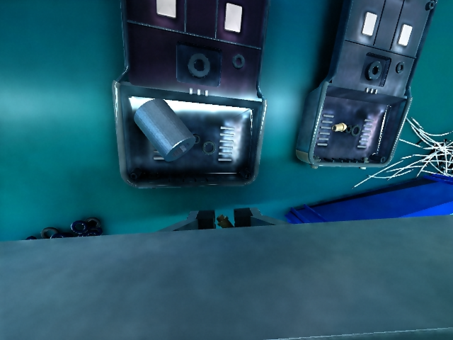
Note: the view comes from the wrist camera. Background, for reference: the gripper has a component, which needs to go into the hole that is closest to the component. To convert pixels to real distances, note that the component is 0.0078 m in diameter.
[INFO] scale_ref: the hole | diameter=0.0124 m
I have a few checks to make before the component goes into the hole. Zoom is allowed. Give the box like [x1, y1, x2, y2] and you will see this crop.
[130, 130, 250, 250]
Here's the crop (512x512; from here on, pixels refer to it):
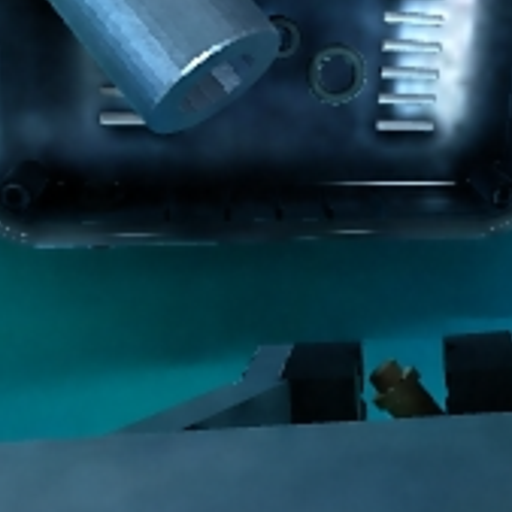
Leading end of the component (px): (379, 367)
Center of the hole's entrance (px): (217, 83)
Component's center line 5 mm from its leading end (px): (401, 393)
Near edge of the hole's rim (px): (209, 70)
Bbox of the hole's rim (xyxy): [180, 54, 254, 112]
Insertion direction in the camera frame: [-0.63, -0.77, 0.07]
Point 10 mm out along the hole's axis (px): (262, 139)
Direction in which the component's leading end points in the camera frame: [-0.64, -0.77, 0.03]
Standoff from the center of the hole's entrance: 44.8 mm
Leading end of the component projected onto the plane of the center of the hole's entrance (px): (192, 130)
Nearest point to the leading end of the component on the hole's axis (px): (422, 340)
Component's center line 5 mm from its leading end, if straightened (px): (400, 394)
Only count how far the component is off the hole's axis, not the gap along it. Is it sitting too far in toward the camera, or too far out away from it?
Too far out away from it
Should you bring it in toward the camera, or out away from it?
In toward the camera
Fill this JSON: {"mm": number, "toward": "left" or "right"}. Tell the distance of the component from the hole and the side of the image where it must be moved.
{"mm": 6.9, "toward": "right"}
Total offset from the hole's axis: 12.4 mm
